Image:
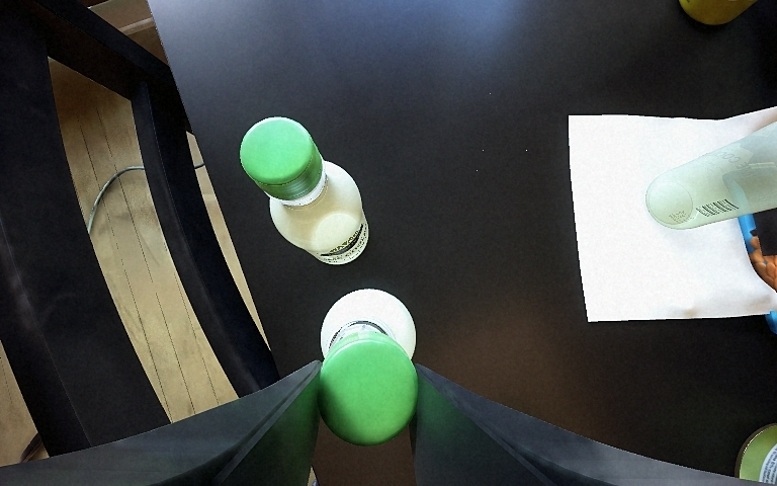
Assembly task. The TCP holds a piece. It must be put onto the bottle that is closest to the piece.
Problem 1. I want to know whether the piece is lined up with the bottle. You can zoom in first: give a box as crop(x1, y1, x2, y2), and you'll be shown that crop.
crop(290, 300, 450, 460)
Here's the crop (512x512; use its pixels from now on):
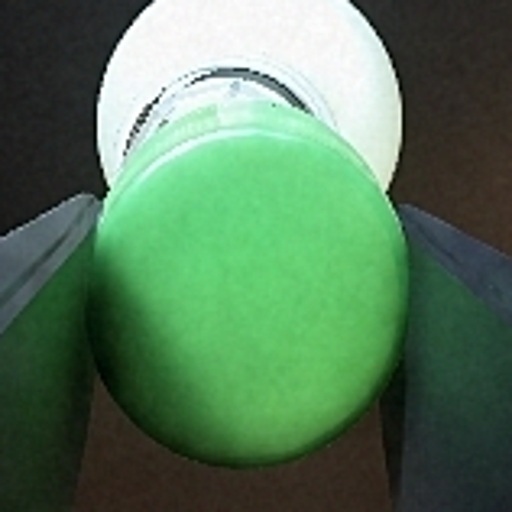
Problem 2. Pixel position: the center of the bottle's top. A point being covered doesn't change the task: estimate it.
(215, 193)
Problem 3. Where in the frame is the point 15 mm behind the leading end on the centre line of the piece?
(250, 290)
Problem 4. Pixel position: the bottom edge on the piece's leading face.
(242, 400)
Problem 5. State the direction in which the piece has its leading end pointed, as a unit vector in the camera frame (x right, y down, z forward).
[-0.09, 0.15, 0.99]
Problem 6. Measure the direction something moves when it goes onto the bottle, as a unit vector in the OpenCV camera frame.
[-0.01, 0.15, 0.99]
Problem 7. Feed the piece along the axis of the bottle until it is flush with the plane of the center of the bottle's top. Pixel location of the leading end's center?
(250, 222)
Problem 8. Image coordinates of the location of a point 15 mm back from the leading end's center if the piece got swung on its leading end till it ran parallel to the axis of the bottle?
(233, 289)
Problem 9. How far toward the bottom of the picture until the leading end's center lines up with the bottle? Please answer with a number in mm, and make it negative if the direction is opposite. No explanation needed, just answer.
-2.8
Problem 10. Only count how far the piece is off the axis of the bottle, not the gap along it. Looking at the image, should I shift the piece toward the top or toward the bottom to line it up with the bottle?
Shift it toward the top of the image.
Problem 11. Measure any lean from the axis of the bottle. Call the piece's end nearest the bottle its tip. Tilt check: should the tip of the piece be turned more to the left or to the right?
right
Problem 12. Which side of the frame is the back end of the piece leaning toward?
Right
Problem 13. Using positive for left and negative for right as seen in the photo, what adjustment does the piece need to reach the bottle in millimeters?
+3.5 mm
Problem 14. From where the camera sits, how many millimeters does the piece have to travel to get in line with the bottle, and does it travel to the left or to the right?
3.5 mm, to the left
